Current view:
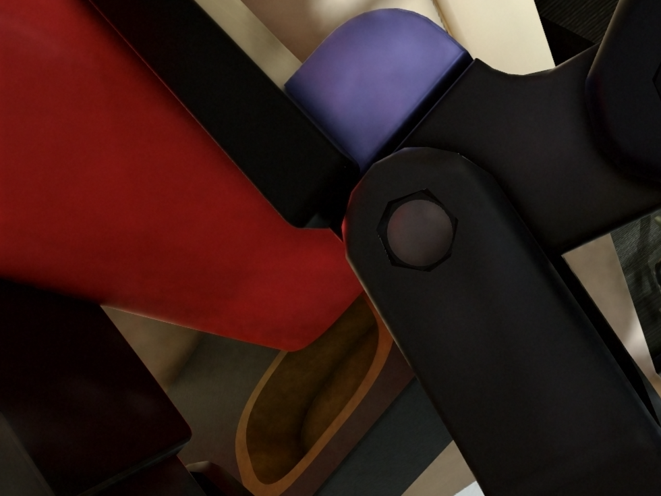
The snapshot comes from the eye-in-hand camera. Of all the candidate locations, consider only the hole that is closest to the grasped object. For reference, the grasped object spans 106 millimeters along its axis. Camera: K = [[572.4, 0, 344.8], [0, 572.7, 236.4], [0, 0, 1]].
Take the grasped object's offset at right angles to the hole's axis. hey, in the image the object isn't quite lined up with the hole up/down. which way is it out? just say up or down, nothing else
up
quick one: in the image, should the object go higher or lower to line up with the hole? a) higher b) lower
b
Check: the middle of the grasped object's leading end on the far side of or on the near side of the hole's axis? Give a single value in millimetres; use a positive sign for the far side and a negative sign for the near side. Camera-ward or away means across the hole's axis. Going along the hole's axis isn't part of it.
-5.2
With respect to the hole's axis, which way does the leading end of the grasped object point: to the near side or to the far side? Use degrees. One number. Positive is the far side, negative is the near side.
8
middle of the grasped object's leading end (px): [340, 256]
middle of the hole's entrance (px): [305, 387]
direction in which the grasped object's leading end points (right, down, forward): [0.65, 0.30, 0.70]
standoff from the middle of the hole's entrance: 3.5 mm
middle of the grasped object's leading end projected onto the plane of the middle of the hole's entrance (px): [354, 261]
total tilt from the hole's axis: 8°
